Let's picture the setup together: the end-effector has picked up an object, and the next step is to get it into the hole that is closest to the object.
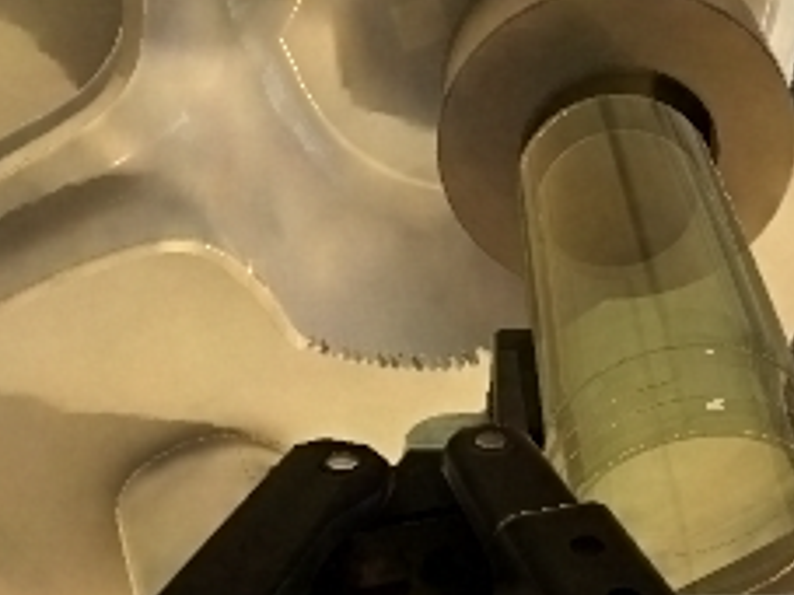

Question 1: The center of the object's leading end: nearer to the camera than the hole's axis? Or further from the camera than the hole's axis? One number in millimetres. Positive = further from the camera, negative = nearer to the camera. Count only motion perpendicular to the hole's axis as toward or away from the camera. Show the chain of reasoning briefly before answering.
Leading end at (613,180), hole at (619,156)
Gap along the axis ≈ 3.8 mm
Pushed straight in, it lands at (612,171)
Its miss has a component of 13.8 px further from the camera
Scale that way ≈ 3.77 px/mm
Offset = 13.8 / 3.77 = 3.7 mm
=> 3.7
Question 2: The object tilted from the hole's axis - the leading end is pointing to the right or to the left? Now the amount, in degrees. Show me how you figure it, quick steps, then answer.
Leading end at (613,180)
50 mm back along its center line: (647,315)
If it were straight, that would be at (629,321)
The difference has a component of 18.3 px to the right
At about 5.39 px/mm, that's 18.3 / 5.39 = 3.4 mm
Its back end leans asin(3.4 / 50) = 4° that way, so its leading end points to the left
=> 4 degrees left
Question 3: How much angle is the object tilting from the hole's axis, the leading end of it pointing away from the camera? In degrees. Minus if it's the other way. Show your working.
If it were straight, the object would be seen about 32° from end-on
It's seen about 31° from end-on
Its back end leans 32 - 31 = 1° nearer to the camera, so its leading end points further from the camera
=> 1
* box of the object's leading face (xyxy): [516, 91, 708, 260]
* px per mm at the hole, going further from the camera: 3.8
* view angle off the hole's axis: 30 degrees
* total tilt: 4 degrees
